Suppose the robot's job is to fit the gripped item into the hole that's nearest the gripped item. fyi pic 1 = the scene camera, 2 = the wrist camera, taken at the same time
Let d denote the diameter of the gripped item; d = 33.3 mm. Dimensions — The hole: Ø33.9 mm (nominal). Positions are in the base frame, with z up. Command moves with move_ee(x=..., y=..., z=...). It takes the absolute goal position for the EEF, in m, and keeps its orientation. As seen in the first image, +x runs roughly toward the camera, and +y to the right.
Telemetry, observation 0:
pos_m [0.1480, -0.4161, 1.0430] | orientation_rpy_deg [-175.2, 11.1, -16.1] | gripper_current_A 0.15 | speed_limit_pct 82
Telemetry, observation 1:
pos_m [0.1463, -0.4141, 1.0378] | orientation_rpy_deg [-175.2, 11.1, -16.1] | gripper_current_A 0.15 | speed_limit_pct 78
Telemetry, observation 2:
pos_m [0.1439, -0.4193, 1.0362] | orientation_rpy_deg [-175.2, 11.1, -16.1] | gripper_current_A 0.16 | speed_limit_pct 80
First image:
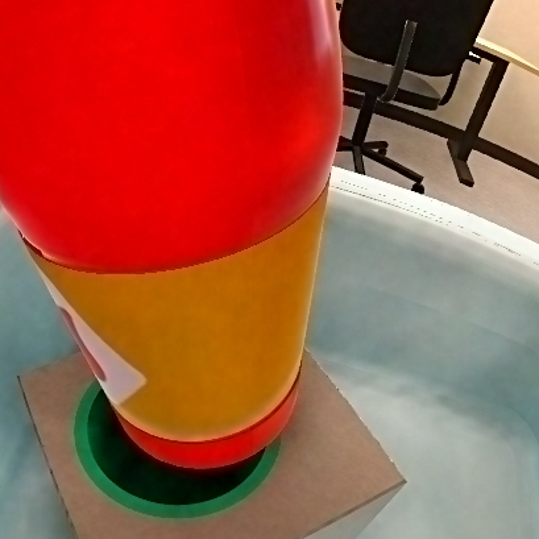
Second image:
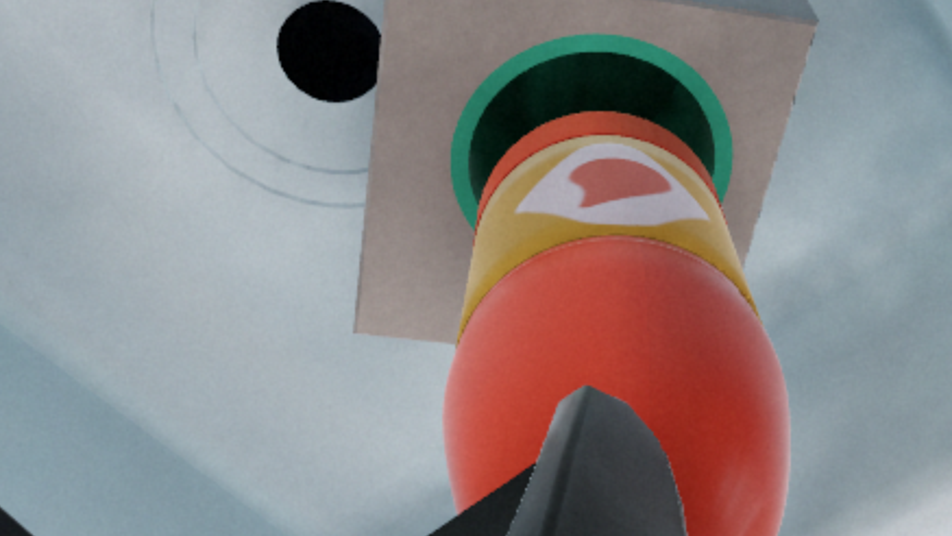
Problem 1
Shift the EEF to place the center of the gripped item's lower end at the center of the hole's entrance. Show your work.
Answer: Now at [0.1439, -0.4193, 1.0362]
Move by [0.0044, -0.0049, -0.0052]
x: 0.1439 + 0.0044 = 0.1483
y: -0.4193 - 0.0049 = -0.4242
z: 1.0362 - 0.0052 = 1.0310
=> move_ee(x=0.1483, y=-0.4242, z=1.0310)
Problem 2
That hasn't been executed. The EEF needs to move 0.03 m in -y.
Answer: move_ee(x=0.1439, y=-0.4493, z=1.0362)
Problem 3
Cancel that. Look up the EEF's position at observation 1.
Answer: [0.1463, -0.4141, 1.0378]
